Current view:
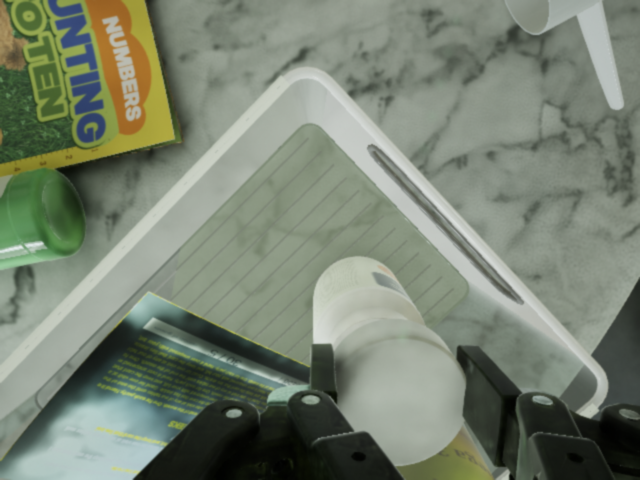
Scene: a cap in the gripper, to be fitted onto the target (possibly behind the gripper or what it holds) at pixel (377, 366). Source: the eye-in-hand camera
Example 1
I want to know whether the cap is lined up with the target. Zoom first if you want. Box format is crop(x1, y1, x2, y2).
crop(270, 230, 510, 470)
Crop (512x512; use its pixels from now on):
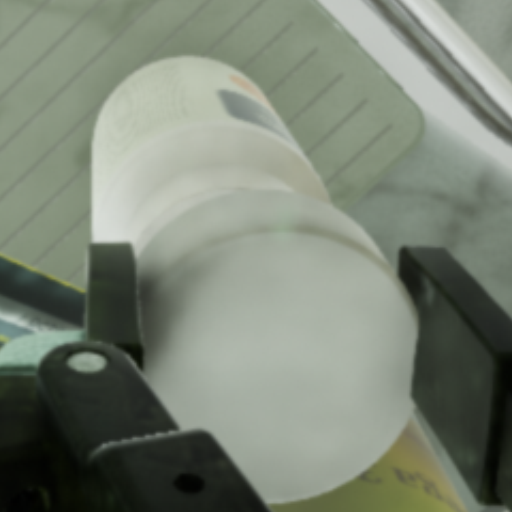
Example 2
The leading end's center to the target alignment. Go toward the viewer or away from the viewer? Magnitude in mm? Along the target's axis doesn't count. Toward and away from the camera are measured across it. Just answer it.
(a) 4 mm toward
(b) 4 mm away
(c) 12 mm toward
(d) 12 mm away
b
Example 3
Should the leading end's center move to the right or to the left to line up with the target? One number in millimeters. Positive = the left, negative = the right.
3
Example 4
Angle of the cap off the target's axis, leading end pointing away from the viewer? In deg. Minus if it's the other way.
-1
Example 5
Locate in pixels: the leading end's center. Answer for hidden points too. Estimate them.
(256, 321)
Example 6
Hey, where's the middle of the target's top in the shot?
(229, 290)
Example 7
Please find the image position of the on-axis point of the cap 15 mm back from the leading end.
(273, 368)
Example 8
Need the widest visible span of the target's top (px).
218 px
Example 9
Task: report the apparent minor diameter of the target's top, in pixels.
200 px
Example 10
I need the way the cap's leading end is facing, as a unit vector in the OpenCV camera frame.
[-0.03, -0.19, 0.98]
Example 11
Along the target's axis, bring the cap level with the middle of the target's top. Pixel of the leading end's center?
(238, 269)
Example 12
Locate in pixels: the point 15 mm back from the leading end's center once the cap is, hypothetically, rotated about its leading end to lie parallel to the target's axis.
(273, 367)
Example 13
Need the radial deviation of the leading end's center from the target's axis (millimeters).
5 mm
